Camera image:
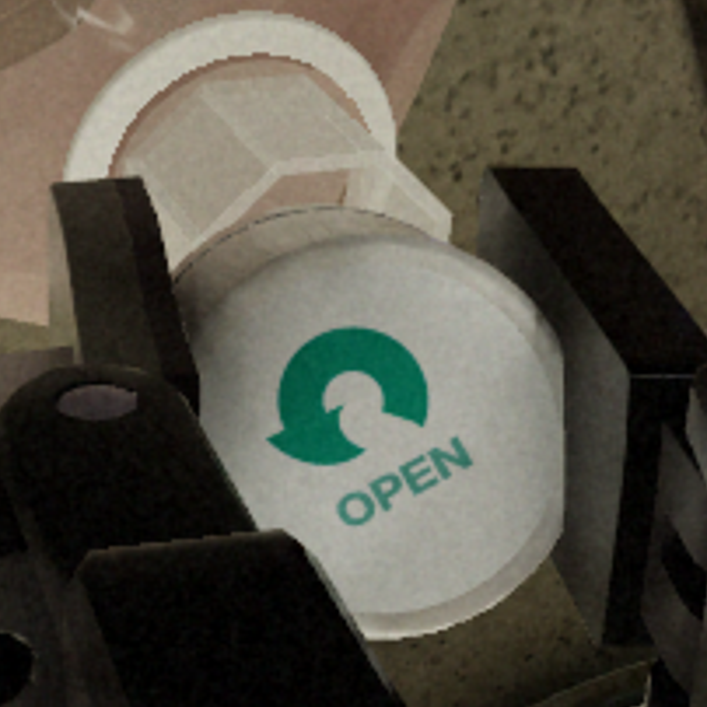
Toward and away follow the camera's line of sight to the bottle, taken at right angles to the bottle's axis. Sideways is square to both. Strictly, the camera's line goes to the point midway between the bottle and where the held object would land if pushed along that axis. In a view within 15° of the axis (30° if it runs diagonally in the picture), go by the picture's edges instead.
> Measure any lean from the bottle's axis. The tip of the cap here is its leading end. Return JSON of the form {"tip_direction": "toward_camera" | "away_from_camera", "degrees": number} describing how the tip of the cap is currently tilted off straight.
{"tip_direction": "away_from_camera", "degrees": 25}

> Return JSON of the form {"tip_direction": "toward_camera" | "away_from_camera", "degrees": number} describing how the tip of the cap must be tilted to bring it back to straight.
{"tip_direction": "toward_camera", "degrees": 25}

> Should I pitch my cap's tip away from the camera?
No.

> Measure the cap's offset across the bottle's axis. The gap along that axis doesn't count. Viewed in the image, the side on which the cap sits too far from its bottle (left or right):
Left

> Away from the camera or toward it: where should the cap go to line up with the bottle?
Toward it

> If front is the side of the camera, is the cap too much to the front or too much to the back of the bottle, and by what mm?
Too much to the back, 1.7 mm.
